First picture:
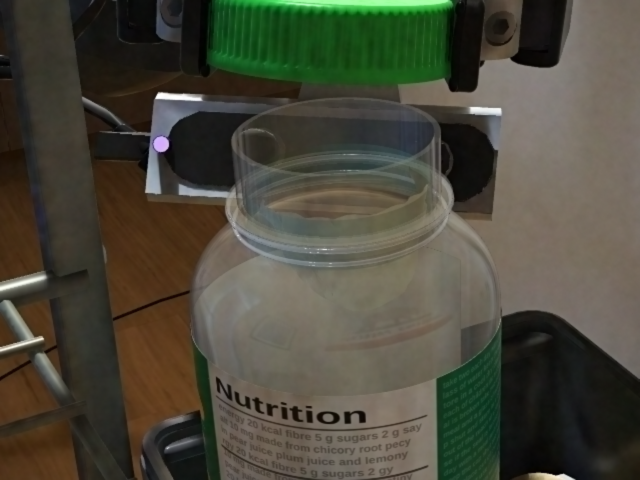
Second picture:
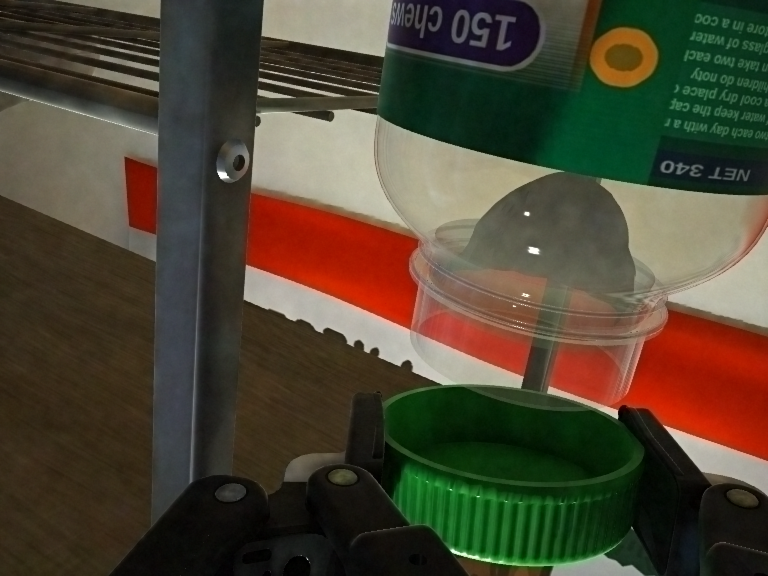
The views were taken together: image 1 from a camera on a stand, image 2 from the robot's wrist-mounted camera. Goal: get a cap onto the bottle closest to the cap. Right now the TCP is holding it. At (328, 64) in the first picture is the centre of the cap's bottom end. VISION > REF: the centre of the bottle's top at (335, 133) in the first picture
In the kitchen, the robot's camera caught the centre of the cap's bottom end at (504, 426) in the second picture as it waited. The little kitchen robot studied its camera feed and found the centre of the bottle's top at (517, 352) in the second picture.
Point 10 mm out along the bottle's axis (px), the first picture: (333, 93)
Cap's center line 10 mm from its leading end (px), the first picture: (331, 22)
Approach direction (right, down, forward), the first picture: [0.05, 0.89, 0.46]
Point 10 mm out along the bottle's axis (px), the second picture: (508, 390)
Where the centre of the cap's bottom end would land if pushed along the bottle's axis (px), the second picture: (518, 371)
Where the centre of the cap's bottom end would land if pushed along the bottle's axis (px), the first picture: (331, 118)
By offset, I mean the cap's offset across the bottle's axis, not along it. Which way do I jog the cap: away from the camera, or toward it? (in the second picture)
away
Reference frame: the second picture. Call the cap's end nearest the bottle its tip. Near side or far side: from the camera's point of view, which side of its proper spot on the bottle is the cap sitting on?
Near side
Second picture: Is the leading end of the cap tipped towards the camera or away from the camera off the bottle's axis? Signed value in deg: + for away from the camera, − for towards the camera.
10
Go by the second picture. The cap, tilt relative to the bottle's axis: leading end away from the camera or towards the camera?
Away
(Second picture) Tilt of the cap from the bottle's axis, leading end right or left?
Left
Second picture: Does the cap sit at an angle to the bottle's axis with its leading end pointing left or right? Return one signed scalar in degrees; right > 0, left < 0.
-8
